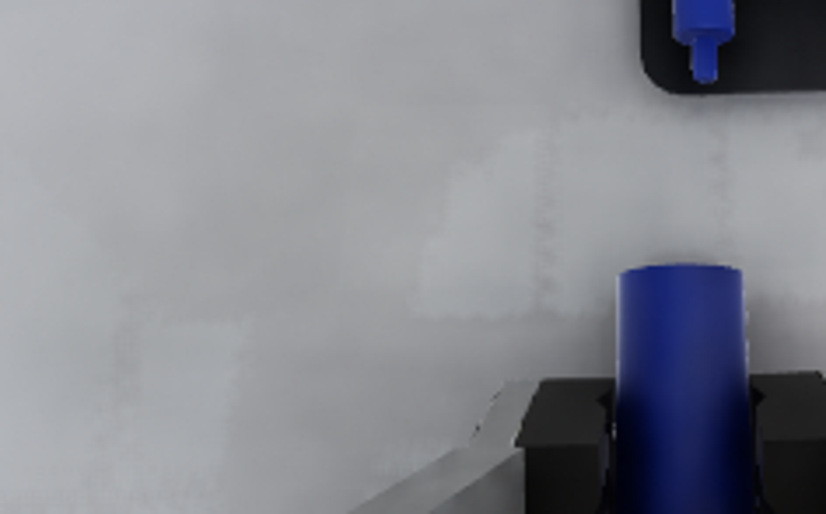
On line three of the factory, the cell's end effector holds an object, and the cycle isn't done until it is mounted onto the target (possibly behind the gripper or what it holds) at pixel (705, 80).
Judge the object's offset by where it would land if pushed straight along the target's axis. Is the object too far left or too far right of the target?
left
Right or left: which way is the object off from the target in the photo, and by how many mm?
Left, 5 mm
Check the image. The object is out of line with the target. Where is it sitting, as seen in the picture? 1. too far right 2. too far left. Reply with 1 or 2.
2
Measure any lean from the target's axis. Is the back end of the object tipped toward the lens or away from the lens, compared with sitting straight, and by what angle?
Toward the lens, 13°
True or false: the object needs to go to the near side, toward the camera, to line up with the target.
False
